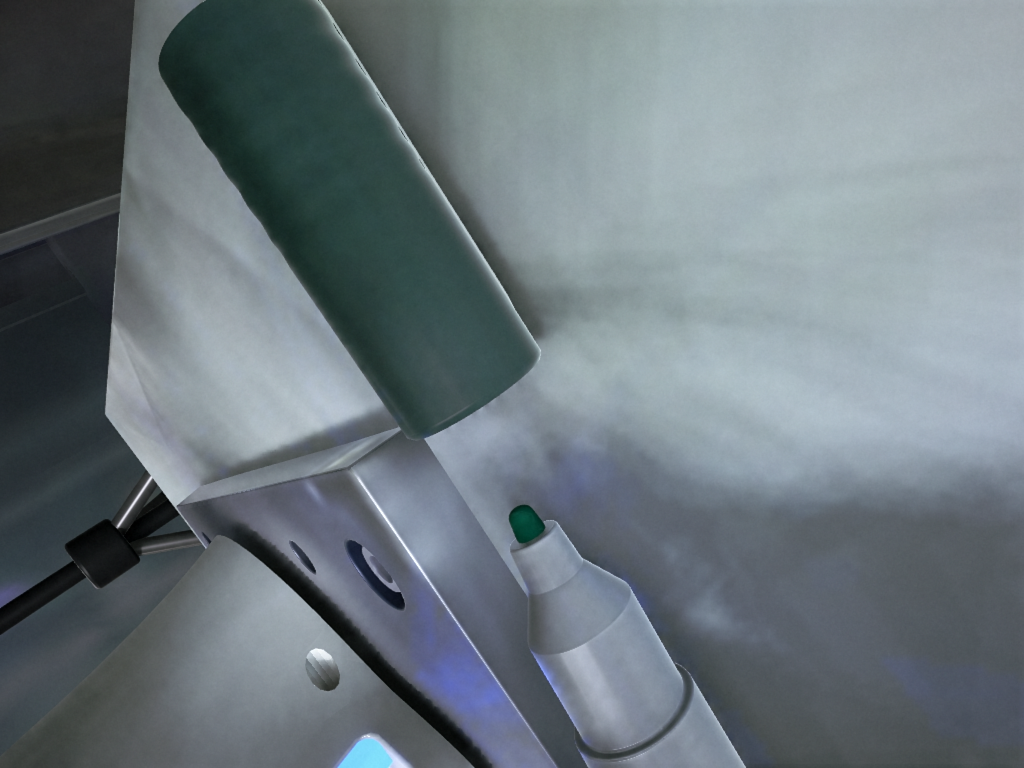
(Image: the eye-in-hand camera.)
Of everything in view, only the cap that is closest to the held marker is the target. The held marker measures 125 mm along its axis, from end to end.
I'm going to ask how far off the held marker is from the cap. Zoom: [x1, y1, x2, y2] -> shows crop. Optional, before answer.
[210, 270, 670, 730]
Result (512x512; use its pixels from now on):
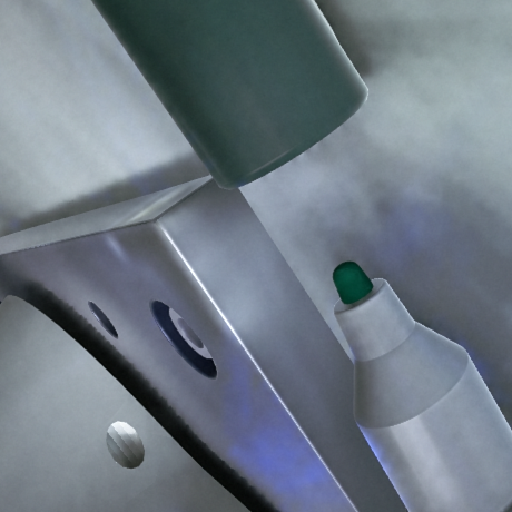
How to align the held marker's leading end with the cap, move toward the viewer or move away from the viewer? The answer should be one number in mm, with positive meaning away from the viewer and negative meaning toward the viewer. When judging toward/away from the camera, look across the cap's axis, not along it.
-9.7
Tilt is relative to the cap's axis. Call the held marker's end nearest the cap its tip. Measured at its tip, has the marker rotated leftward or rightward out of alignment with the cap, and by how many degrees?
Rightward, 4°
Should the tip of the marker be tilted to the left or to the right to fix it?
The tip should be tilted to the left.
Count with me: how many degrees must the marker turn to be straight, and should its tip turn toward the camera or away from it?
5 degrees, toward the camera.
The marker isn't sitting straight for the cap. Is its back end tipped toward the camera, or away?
Toward
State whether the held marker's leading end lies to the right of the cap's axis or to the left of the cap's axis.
Left
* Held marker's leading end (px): (341, 264)
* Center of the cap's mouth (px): (296, 140)
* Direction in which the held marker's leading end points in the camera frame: [-0.49, -0.87, -0.07]
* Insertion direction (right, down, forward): [-0.54, -0.83, -0.16]
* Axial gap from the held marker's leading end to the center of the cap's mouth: 16.1 mm
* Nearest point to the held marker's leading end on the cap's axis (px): (383, 273)
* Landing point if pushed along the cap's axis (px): (262, 147)
